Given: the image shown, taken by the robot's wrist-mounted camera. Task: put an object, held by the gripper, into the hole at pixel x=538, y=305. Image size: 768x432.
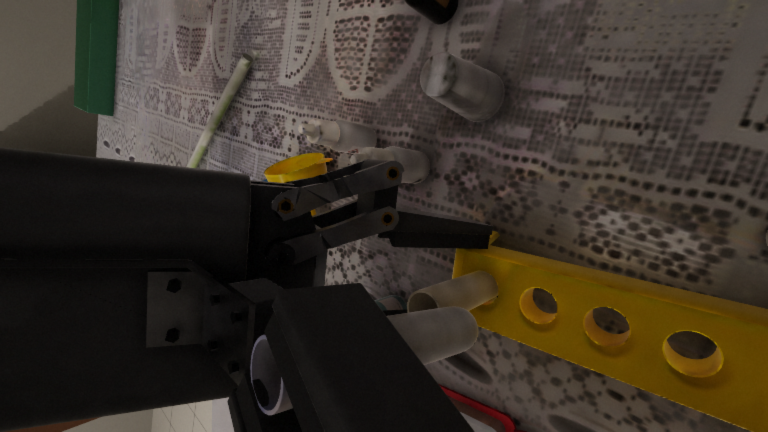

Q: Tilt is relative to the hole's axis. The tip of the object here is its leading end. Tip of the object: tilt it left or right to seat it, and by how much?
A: Left by 8°
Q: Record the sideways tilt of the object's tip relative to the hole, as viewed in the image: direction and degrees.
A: Right, 8°
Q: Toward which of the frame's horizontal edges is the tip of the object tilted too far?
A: Toward the bottom edge
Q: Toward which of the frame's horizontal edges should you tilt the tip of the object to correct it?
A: Toward the top edge
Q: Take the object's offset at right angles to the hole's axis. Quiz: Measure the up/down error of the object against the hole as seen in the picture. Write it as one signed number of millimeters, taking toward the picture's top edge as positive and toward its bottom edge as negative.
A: +1.8 mm
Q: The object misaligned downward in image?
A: No
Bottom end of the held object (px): (464, 326)
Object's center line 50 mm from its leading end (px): (356, 352)
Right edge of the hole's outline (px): (557, 308)
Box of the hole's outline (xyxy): [520, 287, 556, 323]
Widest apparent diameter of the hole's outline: 39 px
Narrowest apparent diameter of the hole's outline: 32 px
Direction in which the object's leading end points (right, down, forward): [0.74, 0.07, 0.67]
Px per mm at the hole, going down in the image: 2.2
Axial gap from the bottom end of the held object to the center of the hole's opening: 51.9 mm
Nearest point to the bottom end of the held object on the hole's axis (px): (492, 338)
